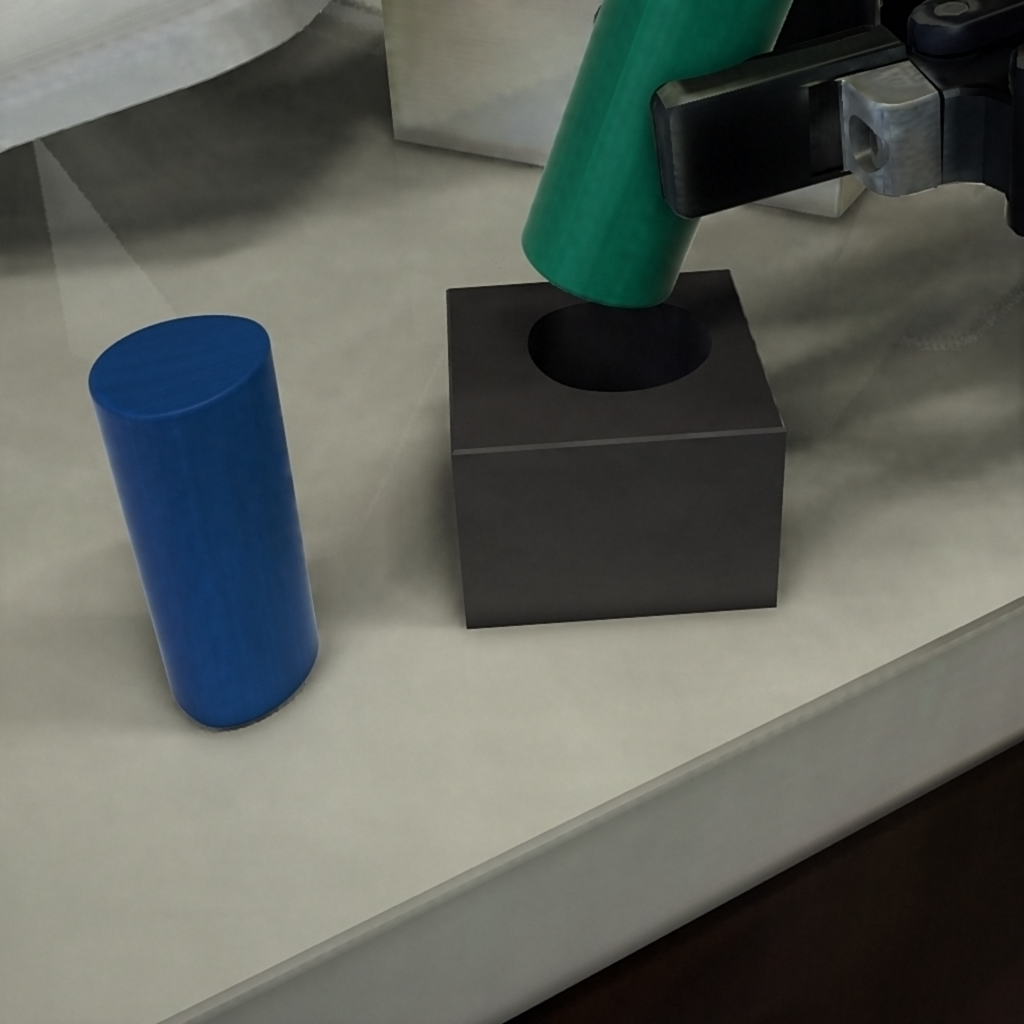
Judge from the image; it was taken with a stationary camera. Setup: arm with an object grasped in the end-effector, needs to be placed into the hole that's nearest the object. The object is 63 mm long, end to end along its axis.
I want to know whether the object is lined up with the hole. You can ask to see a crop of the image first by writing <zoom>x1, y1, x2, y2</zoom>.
<zoom>230, 0, 840, 610</zoom>
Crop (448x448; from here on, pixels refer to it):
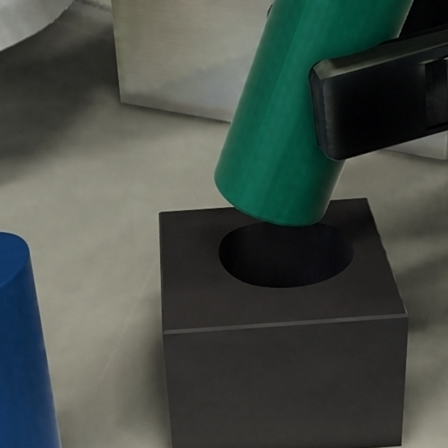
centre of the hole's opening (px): [284, 251]
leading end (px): [267, 195]
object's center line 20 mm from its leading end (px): [297, 117]
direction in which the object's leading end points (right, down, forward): [-0.30, 0.77, 0.56]
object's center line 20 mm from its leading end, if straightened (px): [265, 113]
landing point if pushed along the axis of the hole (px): [268, 255]
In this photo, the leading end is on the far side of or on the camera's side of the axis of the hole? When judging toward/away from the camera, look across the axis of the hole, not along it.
camera's side
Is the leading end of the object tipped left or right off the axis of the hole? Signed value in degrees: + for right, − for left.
-20
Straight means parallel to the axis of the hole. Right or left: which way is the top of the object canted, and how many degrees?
Right, 20 degrees
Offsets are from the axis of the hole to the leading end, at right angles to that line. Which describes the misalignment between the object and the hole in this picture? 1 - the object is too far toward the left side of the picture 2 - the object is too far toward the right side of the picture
1
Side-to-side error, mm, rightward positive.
-3.8 mm
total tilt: 20°
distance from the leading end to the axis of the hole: 4.1 mm
